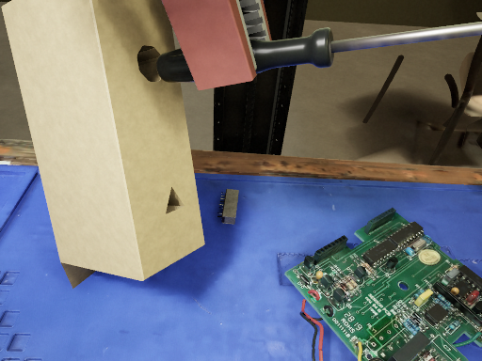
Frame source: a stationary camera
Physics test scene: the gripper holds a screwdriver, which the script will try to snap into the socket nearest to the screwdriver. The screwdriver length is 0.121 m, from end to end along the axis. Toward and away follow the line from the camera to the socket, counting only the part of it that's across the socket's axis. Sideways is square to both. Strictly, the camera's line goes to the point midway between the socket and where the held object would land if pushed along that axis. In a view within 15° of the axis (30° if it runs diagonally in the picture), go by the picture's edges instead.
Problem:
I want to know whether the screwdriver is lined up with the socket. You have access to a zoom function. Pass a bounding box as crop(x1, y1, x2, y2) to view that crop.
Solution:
crop(100, 30, 200, 130)
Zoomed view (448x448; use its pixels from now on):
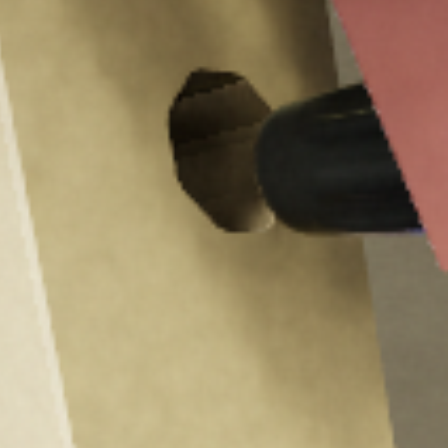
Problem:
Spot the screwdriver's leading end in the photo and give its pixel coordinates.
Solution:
(279, 173)
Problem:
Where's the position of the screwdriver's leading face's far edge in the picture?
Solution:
(311, 163)
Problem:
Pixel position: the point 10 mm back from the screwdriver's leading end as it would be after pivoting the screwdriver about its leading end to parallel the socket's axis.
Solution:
(373, 149)
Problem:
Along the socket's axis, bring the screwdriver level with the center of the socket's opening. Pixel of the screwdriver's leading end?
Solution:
(247, 180)
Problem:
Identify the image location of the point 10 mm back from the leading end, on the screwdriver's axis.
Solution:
(387, 159)
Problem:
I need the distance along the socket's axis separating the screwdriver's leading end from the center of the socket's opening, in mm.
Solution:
3.6 mm
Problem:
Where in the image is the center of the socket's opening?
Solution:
(232, 152)
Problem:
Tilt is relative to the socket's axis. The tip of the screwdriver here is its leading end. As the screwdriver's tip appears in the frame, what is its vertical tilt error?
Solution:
Tip tilted up
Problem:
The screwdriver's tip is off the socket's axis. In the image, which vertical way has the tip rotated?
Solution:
Up
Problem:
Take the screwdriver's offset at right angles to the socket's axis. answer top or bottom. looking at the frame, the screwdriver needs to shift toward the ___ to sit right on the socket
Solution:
top
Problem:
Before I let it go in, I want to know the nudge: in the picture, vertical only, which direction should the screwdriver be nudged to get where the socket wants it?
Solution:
Up
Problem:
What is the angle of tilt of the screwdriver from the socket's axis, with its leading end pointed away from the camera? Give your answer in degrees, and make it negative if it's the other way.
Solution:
-9
